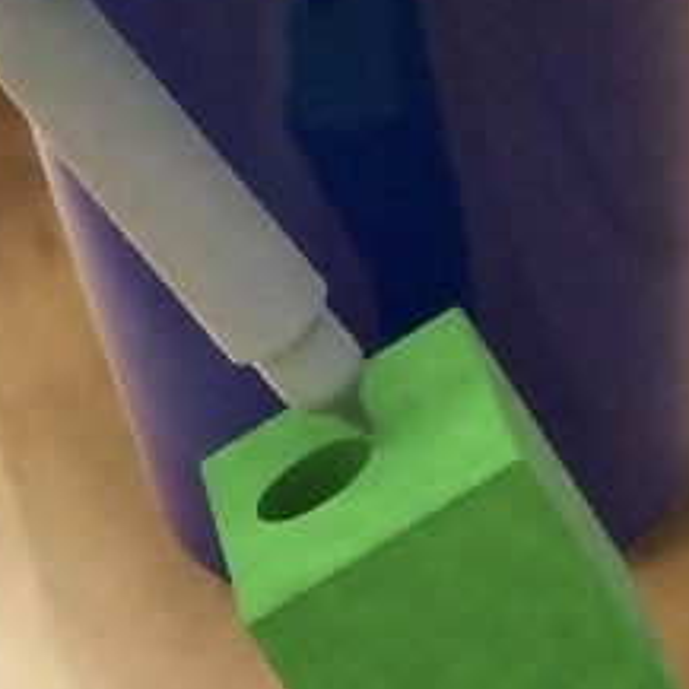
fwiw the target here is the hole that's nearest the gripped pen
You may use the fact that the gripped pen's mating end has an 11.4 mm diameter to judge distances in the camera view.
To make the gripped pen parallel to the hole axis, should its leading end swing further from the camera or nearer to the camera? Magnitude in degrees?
Nearer, 4°

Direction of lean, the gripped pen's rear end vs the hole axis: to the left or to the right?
Left

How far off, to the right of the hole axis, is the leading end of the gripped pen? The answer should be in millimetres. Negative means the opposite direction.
+6.9

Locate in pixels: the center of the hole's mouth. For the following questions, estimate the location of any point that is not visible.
(314, 479)

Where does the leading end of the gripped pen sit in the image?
(371, 432)

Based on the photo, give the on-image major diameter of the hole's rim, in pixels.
135 px

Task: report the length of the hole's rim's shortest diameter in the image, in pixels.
49 px

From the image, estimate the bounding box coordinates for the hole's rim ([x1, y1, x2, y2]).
[256, 437, 371, 522]

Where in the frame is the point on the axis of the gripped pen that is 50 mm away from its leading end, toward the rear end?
(55, 50)

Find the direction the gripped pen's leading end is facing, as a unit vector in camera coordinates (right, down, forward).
[0.56, 0.72, 0.40]

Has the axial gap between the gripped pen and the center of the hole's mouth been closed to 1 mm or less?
Yes

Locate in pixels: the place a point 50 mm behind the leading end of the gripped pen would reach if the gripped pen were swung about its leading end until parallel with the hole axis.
(93, 9)

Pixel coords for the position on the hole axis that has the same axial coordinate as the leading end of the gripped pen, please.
(313, 478)

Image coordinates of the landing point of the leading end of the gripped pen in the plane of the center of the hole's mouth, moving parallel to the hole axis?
(371, 434)
